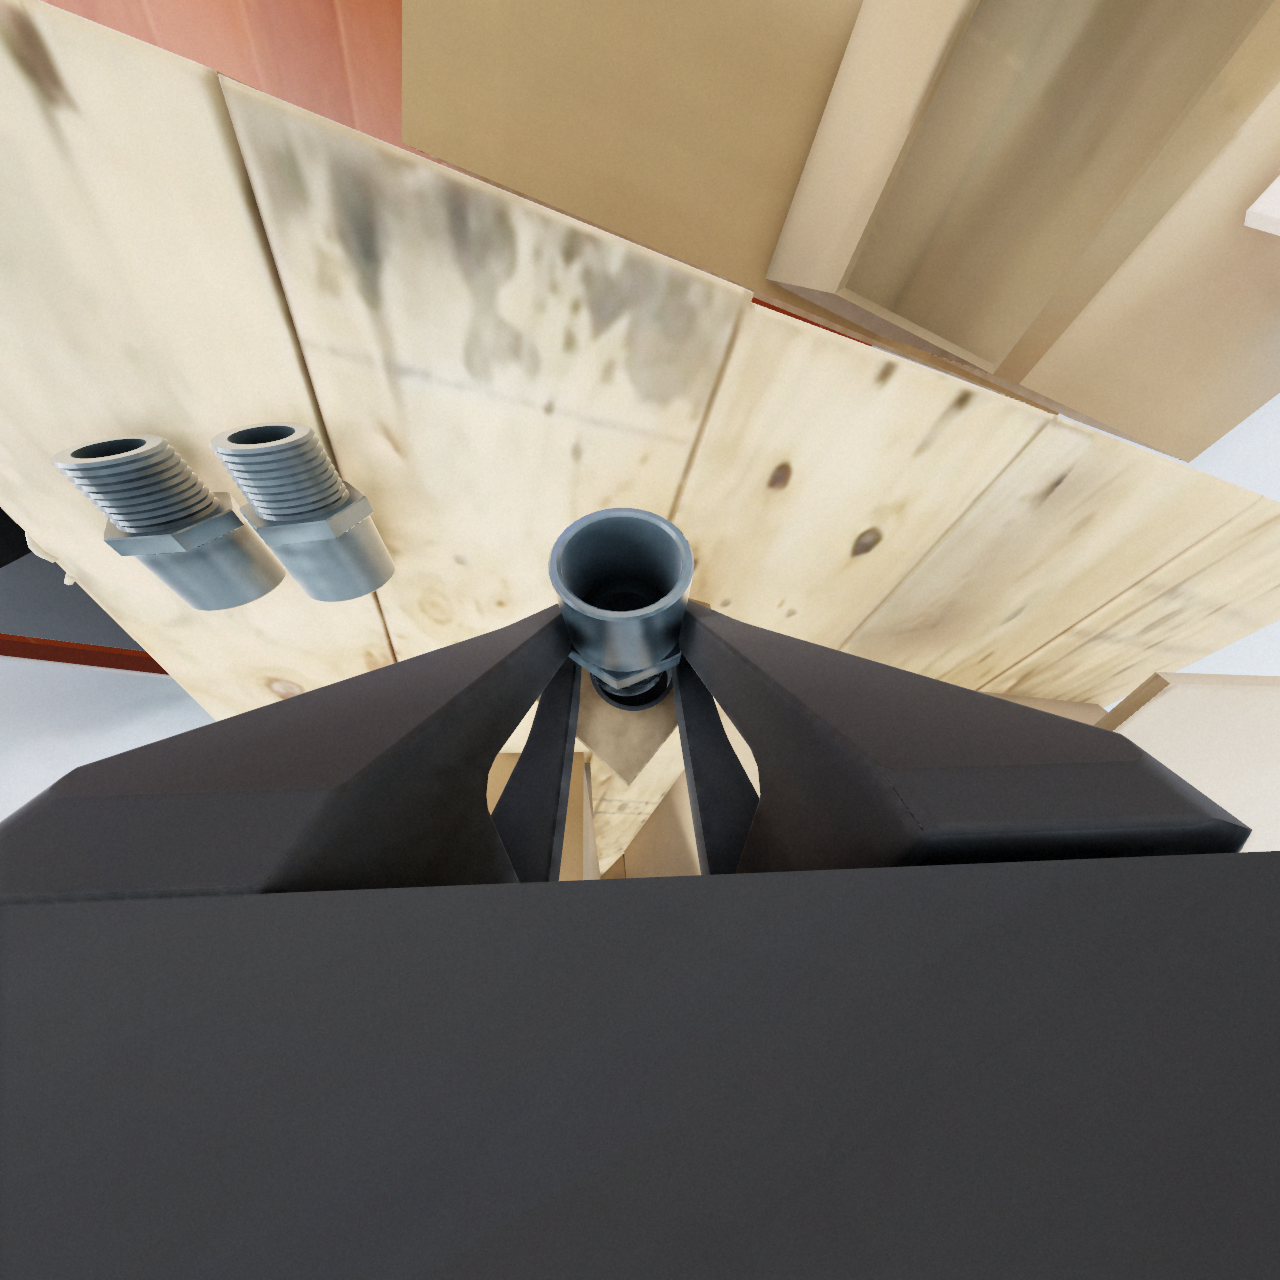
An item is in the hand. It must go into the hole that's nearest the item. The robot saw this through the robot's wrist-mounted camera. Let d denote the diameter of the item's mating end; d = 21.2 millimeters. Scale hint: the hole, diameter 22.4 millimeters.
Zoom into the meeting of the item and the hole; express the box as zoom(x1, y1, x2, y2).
zoom(530, 540, 740, 750)
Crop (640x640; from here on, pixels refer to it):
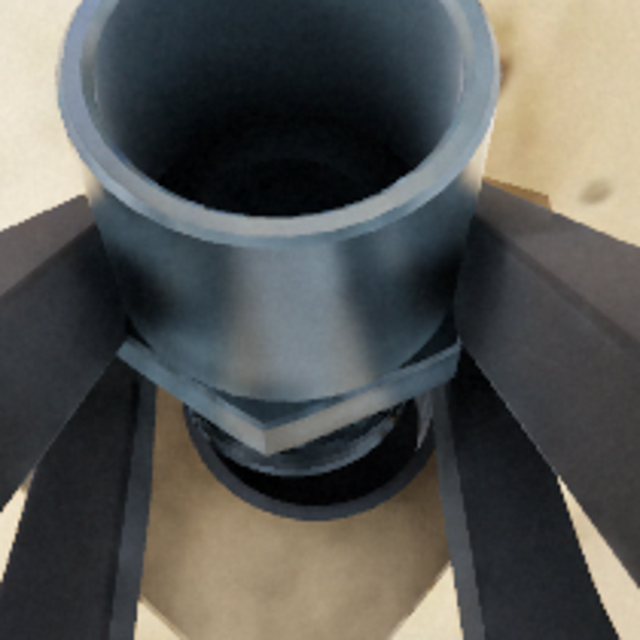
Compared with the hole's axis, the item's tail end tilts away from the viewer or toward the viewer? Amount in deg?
9 deg away
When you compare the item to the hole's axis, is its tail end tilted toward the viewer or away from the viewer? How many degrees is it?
9 deg away
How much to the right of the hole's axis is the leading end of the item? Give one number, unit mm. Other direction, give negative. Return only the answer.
-1.8
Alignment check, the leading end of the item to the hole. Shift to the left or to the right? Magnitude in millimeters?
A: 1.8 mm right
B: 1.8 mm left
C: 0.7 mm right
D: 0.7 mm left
A
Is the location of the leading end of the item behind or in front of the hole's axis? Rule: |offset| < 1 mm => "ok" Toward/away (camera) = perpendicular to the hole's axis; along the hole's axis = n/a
ok
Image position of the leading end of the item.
(296, 370)
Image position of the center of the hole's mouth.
(315, 387)
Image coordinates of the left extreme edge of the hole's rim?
(195, 388)
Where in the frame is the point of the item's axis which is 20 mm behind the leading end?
(289, 255)
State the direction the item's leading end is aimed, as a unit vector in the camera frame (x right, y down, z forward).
[-0.01, 0.48, 0.88]
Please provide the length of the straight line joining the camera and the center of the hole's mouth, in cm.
10.8 cm
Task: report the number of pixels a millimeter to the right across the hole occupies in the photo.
10.6
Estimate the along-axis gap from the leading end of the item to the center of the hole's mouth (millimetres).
5.4
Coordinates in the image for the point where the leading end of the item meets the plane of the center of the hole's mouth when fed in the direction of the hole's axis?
(296, 386)
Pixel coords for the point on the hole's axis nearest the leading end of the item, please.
(315, 371)
